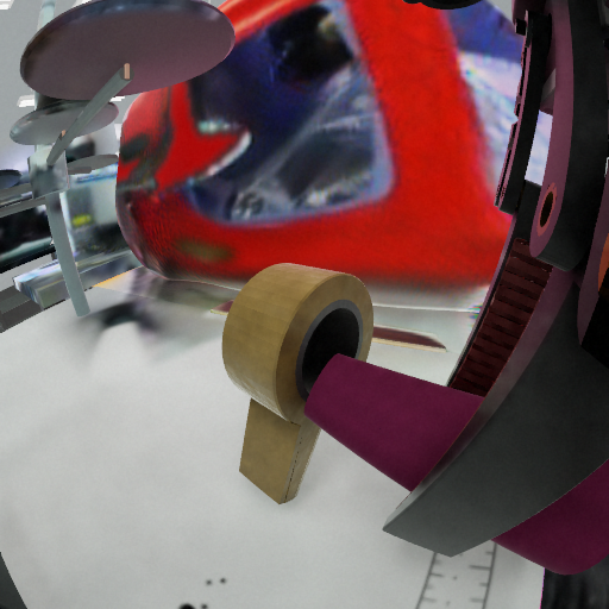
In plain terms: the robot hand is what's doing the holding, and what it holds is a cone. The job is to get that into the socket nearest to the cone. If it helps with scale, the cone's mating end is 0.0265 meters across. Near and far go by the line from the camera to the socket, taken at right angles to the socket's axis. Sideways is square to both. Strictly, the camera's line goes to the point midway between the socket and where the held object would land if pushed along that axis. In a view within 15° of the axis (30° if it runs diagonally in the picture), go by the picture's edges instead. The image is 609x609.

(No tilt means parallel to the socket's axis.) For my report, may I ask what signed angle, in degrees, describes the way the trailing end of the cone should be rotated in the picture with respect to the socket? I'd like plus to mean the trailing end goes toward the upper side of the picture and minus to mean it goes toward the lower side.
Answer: +4°

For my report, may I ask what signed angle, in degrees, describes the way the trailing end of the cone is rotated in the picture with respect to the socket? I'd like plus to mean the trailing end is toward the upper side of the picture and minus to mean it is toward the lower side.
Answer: -4°

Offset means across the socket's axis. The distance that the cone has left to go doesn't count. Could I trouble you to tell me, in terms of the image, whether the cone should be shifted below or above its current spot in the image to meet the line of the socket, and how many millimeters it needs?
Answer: Above, 10.4 mm

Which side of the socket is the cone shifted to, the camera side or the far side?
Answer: The camera side, 5.5 mm.

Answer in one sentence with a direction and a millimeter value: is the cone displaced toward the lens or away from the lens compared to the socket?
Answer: It is displaced 5.5 mm toward the lens.

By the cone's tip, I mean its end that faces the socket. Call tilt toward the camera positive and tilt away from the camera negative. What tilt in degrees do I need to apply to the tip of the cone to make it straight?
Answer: -18°
